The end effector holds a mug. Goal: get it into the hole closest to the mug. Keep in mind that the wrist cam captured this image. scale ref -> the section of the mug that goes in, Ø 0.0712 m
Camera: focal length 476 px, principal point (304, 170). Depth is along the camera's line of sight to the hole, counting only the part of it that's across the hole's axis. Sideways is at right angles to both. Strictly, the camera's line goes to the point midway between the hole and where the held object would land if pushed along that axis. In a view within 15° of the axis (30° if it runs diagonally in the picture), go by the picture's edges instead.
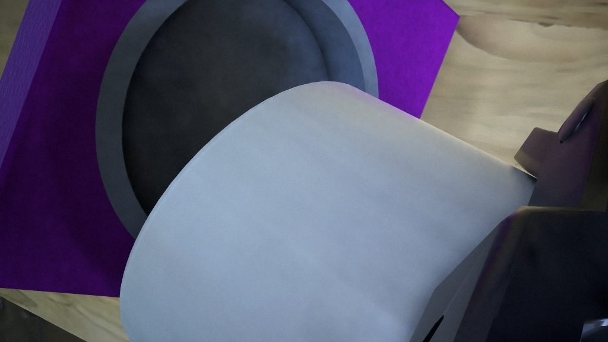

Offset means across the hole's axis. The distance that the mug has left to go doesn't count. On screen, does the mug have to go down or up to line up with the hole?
Up

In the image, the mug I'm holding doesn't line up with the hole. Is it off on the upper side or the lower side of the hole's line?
lower

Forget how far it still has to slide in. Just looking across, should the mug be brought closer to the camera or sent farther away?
farther away

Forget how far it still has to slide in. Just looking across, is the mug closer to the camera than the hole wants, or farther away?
closer

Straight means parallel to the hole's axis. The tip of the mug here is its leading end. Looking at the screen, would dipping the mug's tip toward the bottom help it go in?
Yes

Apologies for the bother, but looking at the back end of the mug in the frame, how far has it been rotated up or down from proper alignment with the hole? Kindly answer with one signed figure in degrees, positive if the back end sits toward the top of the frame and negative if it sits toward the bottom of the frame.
-12°

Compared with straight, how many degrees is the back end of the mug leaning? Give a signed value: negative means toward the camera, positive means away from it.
+21°
